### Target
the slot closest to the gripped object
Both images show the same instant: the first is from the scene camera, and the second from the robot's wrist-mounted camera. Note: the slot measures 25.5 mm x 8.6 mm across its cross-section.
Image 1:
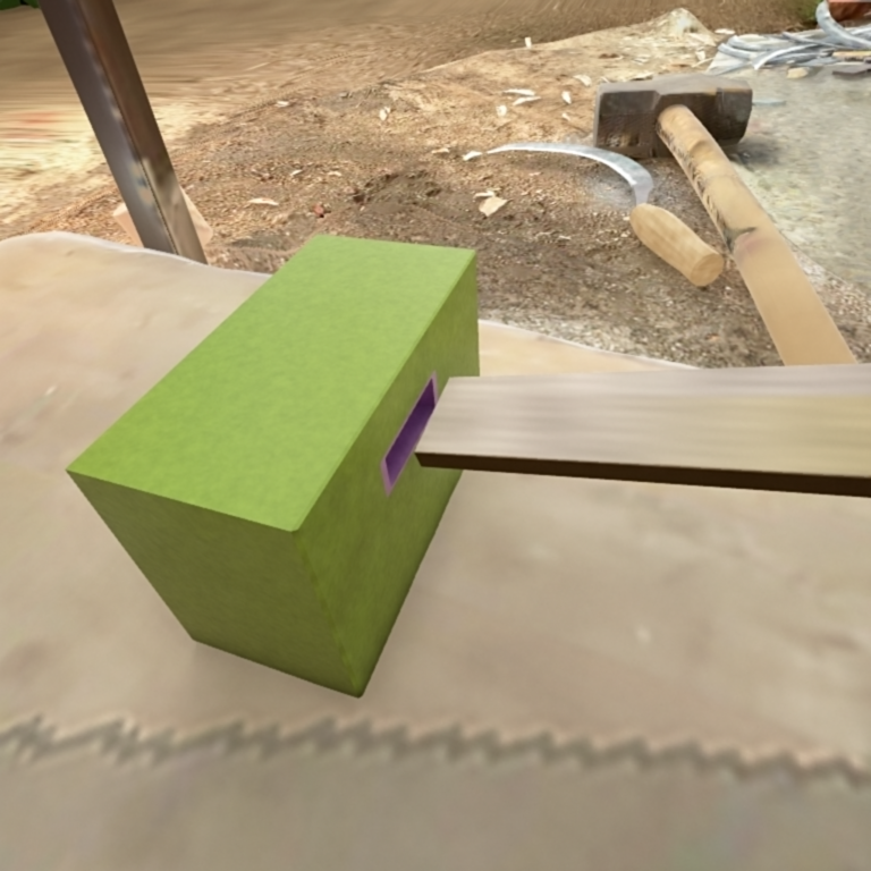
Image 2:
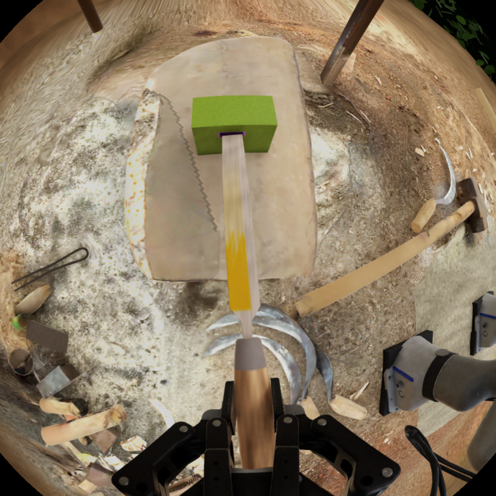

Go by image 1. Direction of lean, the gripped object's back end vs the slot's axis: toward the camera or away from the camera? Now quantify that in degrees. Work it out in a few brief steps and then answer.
If it were straight, the gripped object would be seen about 72° from end-on
It's seen about 62° from end-on
Its back end leans 72 - 62 = 10° toward the camera, so its leading end points away from the camera
So: toward, 10°
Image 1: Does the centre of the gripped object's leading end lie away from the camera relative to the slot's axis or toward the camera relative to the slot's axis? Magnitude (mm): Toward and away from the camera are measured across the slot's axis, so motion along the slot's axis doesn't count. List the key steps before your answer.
Image 1: leading end at (435, 420), slot at (412, 430)
Image 2: leading end at (232, 136), slot at (231, 134)
Let g be the gap along the axis, d the offset away from image 1's camera, and s the offset downward in image 1
s ≈ -2.9 mm
In image 1 it looks 4.2 mm out along the axis: 0.94 g + 0.34 d = 4.2
In image 2 it looks 0.4 mm across the axis (right is positive): 0.65 d - 0.76 s = 0.4
Solving: g = 5.5 mm, d = -2.8 mm
So: toward, 2.8 mm
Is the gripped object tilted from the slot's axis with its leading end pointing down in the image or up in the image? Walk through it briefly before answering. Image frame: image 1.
Leading end at (435, 420)
50 mm back along its center line: (708, 424)
If it were straight, that would be at (701, 471)
The difference has a component of 44.9 px up in the image
At about 5.91 px/mm, that's 44.9 / 5.91 = 7.6 mm
Its back end leans asin(7.6 / 50) = 9° that way, so its leading end points down in the image
So: down
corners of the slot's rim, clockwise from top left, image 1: (432, 377), (435, 406), (391, 488), (385, 458)
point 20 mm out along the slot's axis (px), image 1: (505, 448)
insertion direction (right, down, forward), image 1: [-0.94, -0.19, 0.30]
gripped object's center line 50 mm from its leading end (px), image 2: (234, 172)
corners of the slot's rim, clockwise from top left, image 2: (219, 132), (243, 131), (243, 136), (219, 137)
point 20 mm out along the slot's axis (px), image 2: (232, 149)
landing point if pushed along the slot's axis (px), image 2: (231, 132)
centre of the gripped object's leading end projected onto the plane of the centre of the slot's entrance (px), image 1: (410, 415)
